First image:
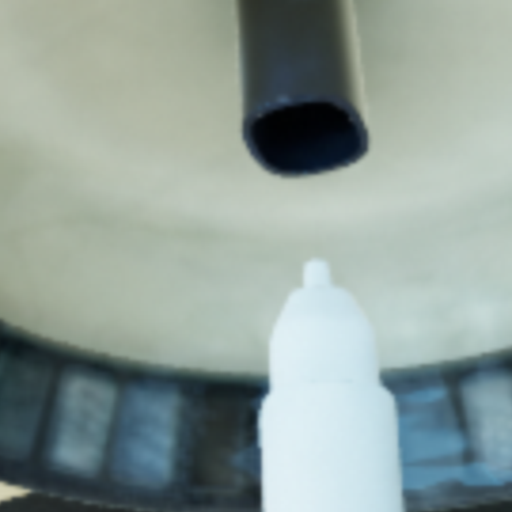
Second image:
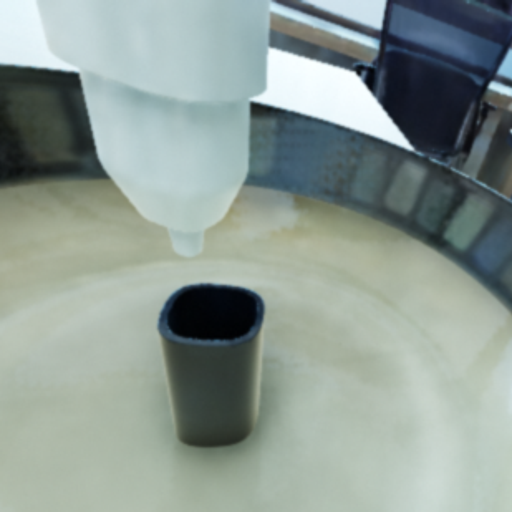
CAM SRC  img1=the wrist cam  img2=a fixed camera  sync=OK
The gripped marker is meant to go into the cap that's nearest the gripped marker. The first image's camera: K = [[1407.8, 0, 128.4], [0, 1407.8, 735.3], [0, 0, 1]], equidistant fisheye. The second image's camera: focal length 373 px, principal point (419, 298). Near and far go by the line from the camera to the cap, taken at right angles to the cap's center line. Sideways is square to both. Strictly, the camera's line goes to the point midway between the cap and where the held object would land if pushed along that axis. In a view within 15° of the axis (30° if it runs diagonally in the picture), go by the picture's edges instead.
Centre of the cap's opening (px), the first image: (306, 137)
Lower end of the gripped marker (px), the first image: (316, 262)
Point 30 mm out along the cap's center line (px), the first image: (320, 303)
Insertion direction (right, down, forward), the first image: [0.00, -0.96, 0.29]
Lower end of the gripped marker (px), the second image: (188, 253)
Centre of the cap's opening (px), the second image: (215, 312)
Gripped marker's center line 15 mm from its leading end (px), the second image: (180, 158)
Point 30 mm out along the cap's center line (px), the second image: (210, 165)
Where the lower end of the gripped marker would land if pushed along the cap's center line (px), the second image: (195, 336)
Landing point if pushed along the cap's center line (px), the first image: (307, 167)
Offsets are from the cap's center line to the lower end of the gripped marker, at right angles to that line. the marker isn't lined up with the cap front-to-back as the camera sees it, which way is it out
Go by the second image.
forward, toward the camera
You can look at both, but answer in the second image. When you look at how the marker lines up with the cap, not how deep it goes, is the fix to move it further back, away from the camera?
Yes
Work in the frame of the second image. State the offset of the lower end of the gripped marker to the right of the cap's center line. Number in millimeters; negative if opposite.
-3.4
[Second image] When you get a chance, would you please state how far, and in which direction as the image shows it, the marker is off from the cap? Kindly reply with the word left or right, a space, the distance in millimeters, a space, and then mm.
left 3.4 mm
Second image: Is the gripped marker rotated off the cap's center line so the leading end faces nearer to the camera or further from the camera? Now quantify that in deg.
1° further
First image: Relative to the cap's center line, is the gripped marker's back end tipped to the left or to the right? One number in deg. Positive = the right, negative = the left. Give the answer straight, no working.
0
